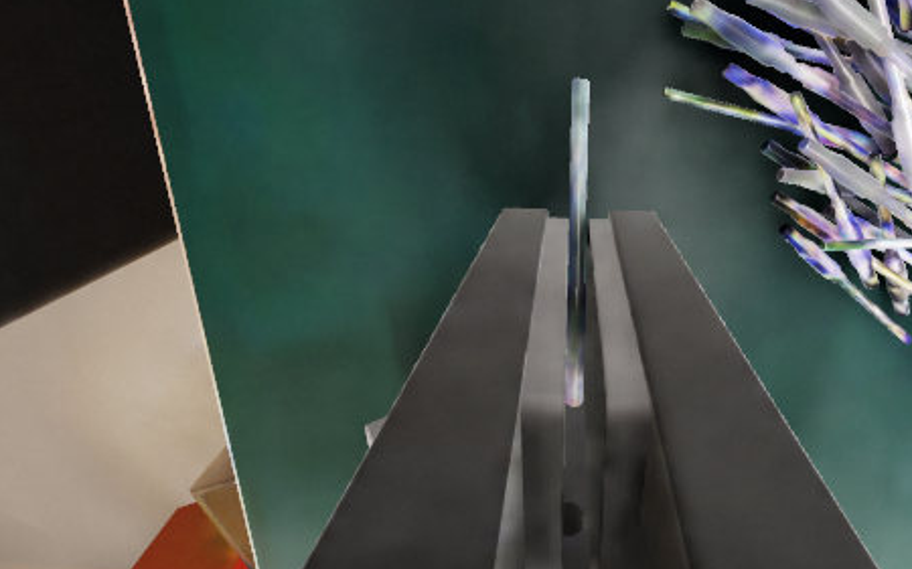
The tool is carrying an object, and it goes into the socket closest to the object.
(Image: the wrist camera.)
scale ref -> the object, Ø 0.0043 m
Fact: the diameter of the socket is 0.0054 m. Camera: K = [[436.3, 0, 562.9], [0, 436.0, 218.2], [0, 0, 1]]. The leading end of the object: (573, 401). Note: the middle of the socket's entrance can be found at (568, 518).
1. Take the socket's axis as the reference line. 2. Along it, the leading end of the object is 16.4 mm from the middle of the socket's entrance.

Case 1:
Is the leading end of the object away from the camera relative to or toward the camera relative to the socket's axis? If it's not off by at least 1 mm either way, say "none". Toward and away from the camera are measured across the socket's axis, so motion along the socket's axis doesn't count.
away
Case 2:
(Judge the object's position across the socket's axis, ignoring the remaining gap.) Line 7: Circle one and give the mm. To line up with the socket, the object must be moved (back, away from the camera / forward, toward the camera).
Forward, toward the camera, 9 mm
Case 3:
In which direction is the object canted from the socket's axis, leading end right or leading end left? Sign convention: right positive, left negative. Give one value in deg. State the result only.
+1
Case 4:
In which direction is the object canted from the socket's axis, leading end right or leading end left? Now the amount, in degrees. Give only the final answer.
right, 1 degree
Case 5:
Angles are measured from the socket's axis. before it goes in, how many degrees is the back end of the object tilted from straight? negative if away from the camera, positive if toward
-4°
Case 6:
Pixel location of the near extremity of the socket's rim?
(567, 536)
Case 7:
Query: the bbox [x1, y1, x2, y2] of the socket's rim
[551, 502, 584, 535]
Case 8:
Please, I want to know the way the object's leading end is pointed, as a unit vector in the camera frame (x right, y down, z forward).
[-0.01, 0.95, 0.31]
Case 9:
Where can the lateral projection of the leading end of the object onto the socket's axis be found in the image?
(571, 445)
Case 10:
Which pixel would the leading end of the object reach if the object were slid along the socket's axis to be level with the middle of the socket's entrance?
(570, 470)
